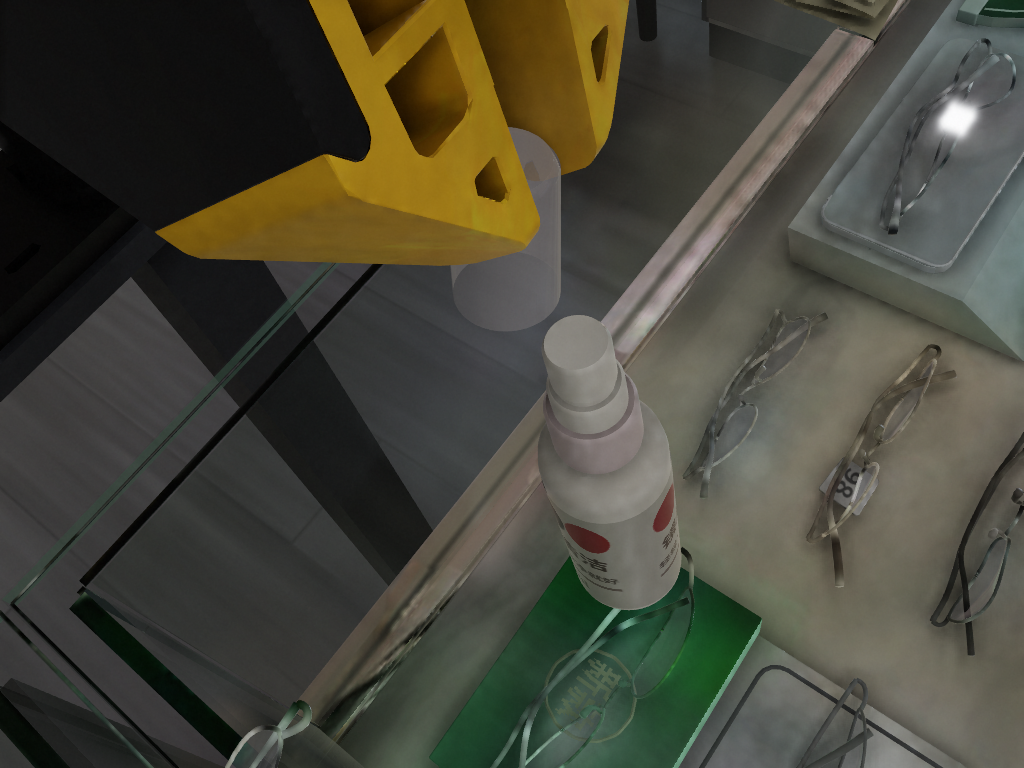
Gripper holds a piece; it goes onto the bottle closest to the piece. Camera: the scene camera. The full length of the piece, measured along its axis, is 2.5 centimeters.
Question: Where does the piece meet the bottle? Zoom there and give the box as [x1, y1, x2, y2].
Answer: [390, 190, 700, 500]
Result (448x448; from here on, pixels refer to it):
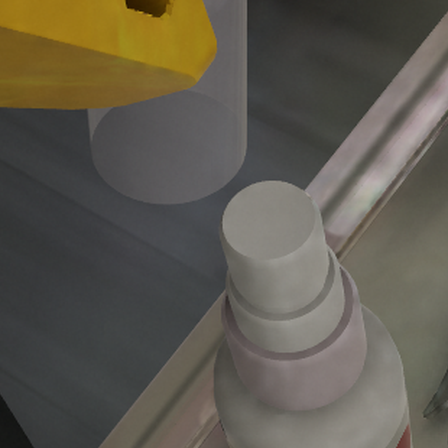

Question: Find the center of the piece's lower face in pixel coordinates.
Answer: [168, 144]

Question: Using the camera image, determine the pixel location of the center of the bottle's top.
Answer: [268, 218]

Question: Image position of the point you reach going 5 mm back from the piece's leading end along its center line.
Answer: [167, 111]

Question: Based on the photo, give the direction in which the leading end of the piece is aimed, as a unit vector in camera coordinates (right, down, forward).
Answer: [0.03, 0.60, 0.80]

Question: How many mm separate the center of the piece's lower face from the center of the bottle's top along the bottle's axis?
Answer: 25.9 mm

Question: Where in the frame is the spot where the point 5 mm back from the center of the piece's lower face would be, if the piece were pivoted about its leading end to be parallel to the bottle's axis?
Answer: [160, 115]

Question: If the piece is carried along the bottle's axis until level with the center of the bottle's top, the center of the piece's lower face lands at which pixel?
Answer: [206, 271]

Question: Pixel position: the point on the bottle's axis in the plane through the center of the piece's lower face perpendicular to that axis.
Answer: [240, 86]

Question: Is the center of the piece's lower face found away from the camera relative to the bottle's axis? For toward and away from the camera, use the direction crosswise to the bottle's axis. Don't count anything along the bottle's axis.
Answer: no

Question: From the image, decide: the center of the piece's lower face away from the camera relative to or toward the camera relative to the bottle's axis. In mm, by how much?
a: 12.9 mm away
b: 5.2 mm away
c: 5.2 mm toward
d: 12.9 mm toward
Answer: c

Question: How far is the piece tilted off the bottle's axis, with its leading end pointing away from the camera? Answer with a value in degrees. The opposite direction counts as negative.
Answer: -4

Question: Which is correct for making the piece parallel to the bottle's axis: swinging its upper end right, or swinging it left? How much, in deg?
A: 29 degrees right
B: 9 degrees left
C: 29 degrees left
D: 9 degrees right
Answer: B

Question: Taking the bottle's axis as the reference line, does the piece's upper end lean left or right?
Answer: right
